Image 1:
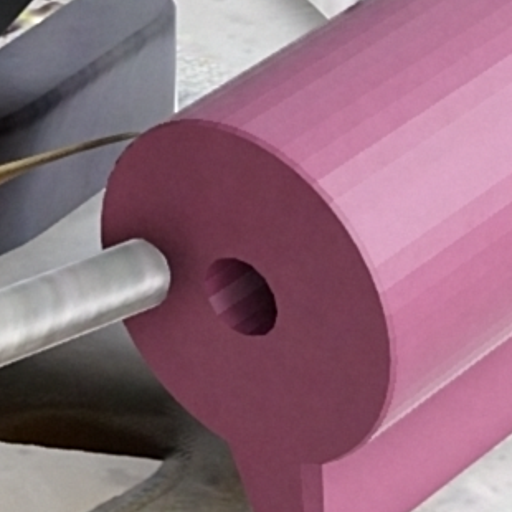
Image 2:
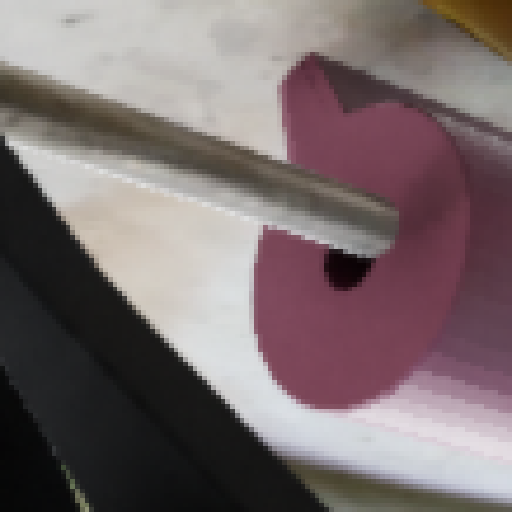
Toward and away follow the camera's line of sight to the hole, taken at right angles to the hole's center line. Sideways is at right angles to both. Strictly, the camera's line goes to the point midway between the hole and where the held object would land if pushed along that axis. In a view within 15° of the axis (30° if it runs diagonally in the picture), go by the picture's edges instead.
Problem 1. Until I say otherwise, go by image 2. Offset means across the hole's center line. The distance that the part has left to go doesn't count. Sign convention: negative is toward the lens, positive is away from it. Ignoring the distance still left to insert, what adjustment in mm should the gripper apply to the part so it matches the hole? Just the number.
8.3

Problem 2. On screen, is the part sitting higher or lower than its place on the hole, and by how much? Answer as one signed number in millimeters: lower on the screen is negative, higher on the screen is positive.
+4.2 mm

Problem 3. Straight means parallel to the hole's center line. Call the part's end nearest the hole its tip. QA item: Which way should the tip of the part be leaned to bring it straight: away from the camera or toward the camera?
The tip should be leaned 11° toward the camera.

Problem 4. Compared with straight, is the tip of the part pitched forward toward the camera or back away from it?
The tip is pitched back away from the camera.

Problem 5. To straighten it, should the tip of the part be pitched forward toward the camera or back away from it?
The tip should be pitched forward toward the camera.
